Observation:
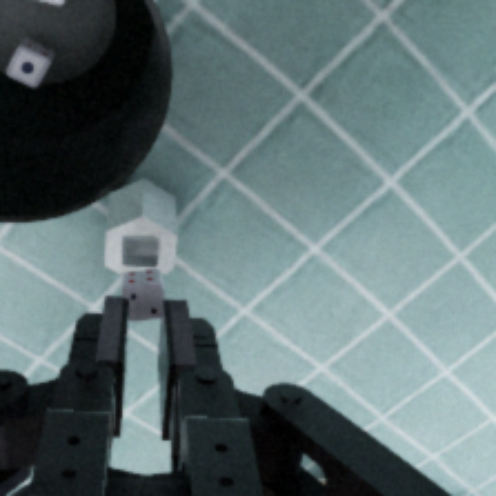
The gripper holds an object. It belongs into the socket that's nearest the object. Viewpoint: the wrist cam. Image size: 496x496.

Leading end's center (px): (143, 285)
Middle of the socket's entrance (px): (140, 251)
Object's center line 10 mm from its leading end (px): (143, 301)
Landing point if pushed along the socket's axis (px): (144, 234)
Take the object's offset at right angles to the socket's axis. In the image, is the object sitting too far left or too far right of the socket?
Right
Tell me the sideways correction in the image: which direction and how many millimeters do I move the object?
Left, 1.3 mm
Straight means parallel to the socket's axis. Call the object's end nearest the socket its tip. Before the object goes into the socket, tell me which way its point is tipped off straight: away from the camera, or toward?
Away
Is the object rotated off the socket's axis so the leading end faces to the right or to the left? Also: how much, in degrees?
1 deg left
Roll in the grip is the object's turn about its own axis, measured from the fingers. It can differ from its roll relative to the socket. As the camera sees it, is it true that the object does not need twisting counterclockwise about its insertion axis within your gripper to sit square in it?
Yes
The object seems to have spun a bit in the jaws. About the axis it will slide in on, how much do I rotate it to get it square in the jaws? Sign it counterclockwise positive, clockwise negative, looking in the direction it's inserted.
-11°
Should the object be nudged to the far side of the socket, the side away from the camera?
Yes
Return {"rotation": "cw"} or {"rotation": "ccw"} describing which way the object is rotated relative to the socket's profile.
{"rotation": "ccw"}
